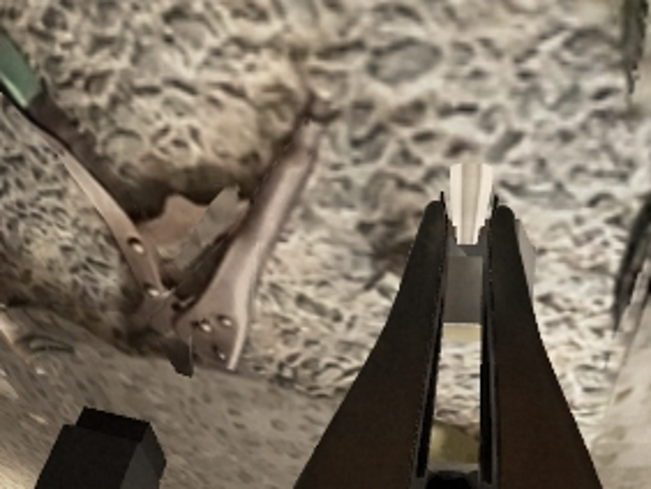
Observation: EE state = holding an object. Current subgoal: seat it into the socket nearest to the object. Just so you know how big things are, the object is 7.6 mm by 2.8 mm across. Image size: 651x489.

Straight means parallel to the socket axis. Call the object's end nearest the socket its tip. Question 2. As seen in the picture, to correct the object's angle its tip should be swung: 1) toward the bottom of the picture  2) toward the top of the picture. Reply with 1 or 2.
1
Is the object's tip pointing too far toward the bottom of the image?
No
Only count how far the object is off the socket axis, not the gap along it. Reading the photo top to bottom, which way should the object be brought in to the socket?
Toward the bottom
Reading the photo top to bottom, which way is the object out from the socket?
Toward the top
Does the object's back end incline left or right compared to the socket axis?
Right
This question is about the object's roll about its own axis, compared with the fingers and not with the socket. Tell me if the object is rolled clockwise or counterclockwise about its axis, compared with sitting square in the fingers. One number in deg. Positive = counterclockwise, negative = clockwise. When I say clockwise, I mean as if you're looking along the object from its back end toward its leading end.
0.7
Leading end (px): (466, 239)
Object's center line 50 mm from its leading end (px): (470, 193)
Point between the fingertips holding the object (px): (468, 214)
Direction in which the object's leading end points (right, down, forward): [0.07, 0.15, 0.99]
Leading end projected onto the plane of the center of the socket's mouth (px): (467, 240)
